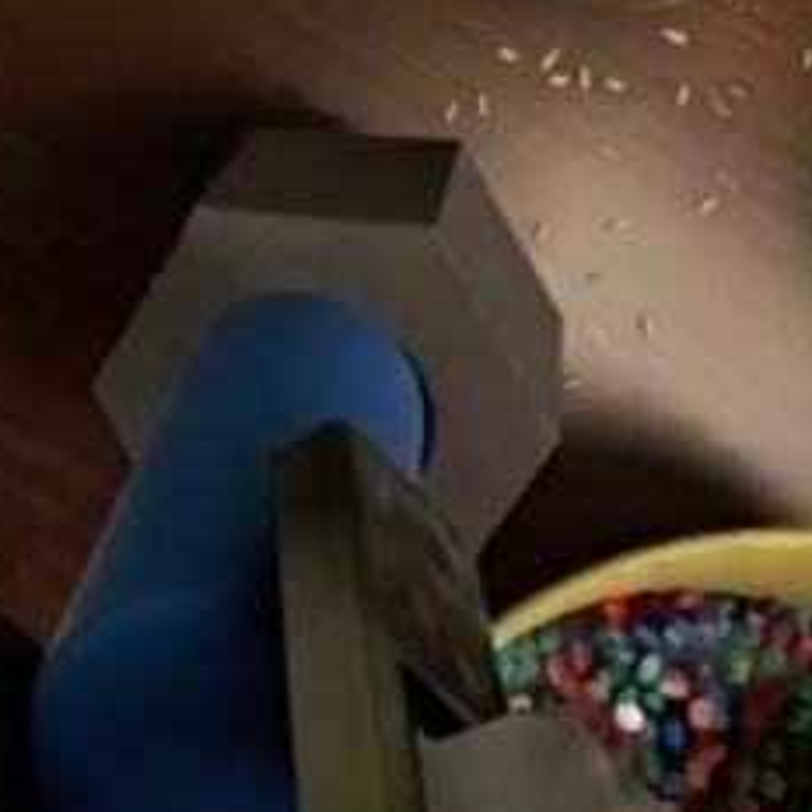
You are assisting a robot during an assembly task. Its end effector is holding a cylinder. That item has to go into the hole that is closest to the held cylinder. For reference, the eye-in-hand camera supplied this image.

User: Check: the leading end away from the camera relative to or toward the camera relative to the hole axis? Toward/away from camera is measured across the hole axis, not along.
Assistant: Toward
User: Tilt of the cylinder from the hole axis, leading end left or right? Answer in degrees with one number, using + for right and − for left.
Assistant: -4
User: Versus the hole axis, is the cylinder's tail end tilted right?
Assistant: Yes
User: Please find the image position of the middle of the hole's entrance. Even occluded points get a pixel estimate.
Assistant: [313, 414]
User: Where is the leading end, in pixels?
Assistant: [299, 404]
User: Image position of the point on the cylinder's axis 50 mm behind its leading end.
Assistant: [221, 688]
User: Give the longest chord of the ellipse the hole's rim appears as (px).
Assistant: 246 px
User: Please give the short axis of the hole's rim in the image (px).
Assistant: 214 px
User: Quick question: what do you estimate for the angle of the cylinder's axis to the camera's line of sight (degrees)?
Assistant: 29°
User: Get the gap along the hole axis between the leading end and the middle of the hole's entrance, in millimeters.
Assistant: 29.8 mm
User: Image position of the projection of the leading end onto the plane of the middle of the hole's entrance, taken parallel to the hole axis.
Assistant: [340, 305]
